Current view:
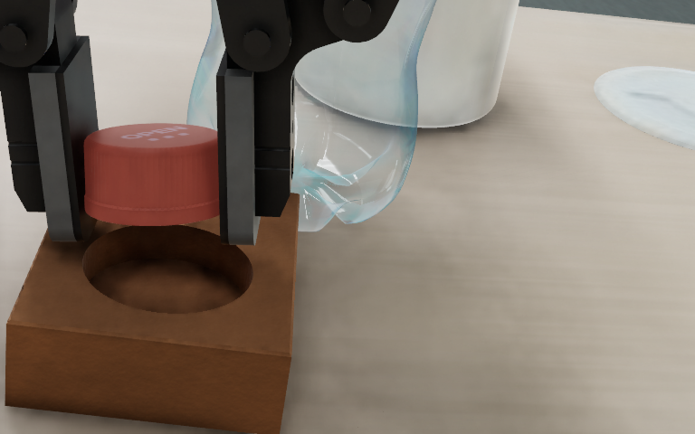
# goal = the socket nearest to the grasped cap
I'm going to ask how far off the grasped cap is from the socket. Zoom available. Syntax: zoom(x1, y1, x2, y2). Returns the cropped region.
zoom(0, 40, 380, 420)
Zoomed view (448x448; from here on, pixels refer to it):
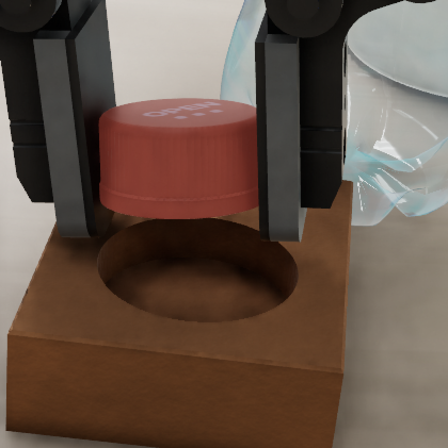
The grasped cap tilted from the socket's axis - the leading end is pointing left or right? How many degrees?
right, 6 degrees
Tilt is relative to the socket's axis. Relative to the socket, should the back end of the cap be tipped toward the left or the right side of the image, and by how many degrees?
Toward the right side, 6 degrees
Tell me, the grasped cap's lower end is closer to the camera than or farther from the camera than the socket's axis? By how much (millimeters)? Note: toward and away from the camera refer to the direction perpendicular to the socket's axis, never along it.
farther, 4 mm
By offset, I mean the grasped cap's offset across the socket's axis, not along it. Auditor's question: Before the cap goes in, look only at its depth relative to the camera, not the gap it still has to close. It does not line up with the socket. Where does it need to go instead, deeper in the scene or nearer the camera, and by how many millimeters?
Nearer the camera, 4 mm
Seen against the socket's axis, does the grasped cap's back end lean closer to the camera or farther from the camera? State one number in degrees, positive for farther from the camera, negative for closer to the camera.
+14
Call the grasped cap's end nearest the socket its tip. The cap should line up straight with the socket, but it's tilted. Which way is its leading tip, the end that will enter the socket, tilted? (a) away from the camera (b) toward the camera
b
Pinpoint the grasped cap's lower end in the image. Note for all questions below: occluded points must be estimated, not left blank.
(185, 197)
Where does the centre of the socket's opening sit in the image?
(199, 266)
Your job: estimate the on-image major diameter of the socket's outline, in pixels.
201 px
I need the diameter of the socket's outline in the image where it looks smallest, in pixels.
105 px
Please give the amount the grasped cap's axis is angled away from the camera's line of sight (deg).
75 degrees
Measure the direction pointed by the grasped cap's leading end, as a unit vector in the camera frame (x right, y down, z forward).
[-0.02, 0.96, 0.26]
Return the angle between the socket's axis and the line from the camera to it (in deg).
58 degrees
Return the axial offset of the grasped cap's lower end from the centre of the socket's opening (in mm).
11 mm
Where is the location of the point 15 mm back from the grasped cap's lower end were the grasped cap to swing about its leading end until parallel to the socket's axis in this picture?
(192, 119)
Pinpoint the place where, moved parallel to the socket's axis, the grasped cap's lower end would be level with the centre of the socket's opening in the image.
(180, 252)
